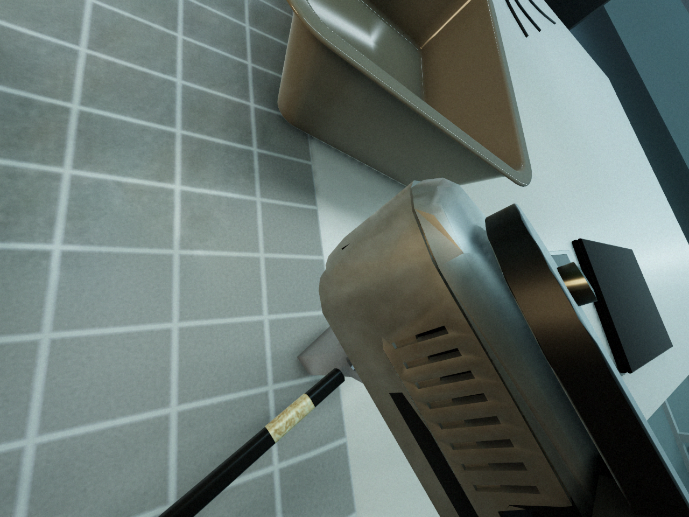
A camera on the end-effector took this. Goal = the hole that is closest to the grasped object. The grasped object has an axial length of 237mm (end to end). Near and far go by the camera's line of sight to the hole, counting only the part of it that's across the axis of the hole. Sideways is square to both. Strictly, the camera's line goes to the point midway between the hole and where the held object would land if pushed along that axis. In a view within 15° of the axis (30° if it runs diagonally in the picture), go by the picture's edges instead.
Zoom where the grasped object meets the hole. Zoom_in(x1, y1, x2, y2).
zoom_in(290, 350, 390, 450)
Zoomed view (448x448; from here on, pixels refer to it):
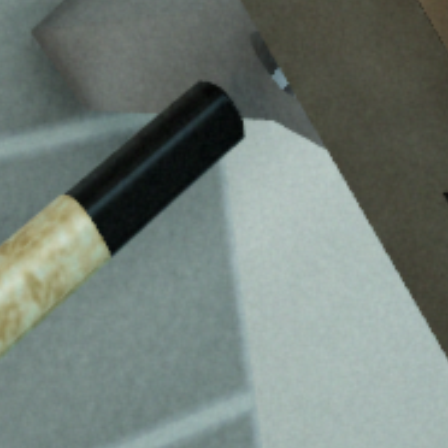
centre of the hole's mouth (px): [290, 66]

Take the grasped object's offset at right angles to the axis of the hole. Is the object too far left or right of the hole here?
left

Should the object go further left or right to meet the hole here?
right

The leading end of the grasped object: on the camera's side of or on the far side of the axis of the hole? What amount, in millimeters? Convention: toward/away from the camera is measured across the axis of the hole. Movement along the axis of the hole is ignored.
far side, 9 mm

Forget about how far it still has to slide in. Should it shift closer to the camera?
Yes
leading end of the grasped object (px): [225, 105]

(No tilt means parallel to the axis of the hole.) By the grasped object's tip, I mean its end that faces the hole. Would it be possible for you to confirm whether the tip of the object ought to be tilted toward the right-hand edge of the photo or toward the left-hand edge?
It ought to be tilted toward the left-hand edge.
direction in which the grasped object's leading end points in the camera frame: [0.73, -0.44, 0.51]

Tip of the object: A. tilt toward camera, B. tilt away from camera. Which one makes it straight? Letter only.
B

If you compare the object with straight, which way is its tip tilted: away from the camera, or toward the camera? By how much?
Toward the camera, 5 degrees
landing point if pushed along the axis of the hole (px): [249, 77]
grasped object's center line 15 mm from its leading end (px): [116, 199]
